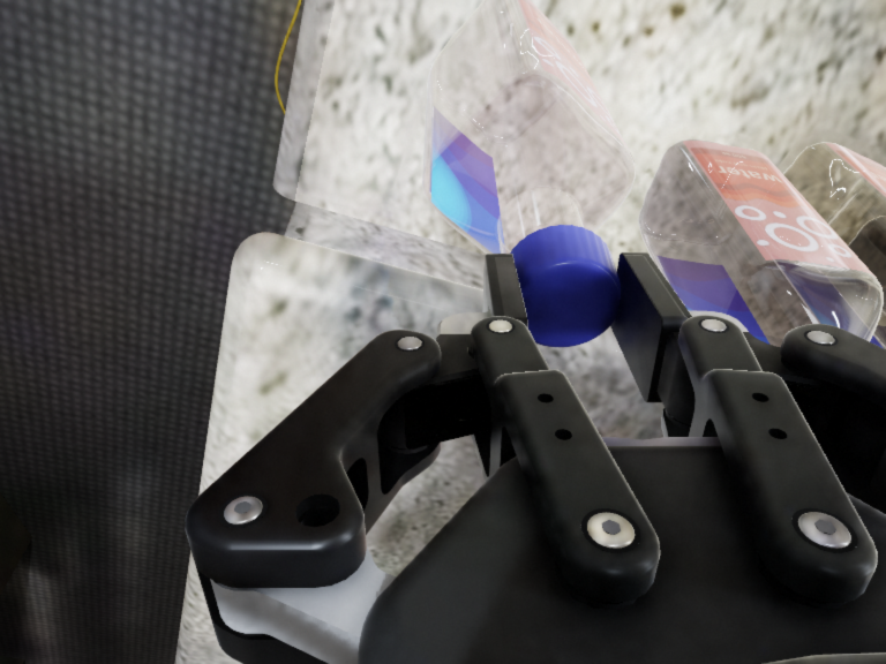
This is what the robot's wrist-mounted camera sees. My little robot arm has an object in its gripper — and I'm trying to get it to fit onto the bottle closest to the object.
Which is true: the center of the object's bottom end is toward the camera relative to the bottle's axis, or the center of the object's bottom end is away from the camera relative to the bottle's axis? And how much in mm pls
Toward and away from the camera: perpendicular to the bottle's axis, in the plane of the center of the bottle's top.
Away, 2 mm
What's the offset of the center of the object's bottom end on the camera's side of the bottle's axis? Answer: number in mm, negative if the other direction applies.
-2
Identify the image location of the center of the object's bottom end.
(557, 272)
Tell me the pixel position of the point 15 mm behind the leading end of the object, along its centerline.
(565, 304)
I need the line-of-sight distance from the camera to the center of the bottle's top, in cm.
18.6 cm
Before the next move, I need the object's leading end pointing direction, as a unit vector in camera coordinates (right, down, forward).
[0.00, -0.64, 0.77]
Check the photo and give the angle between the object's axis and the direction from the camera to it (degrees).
36°
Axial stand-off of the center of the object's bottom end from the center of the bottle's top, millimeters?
3 mm
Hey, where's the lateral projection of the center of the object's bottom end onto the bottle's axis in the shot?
(547, 268)
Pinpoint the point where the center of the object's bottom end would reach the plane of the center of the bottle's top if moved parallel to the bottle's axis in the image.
(556, 266)
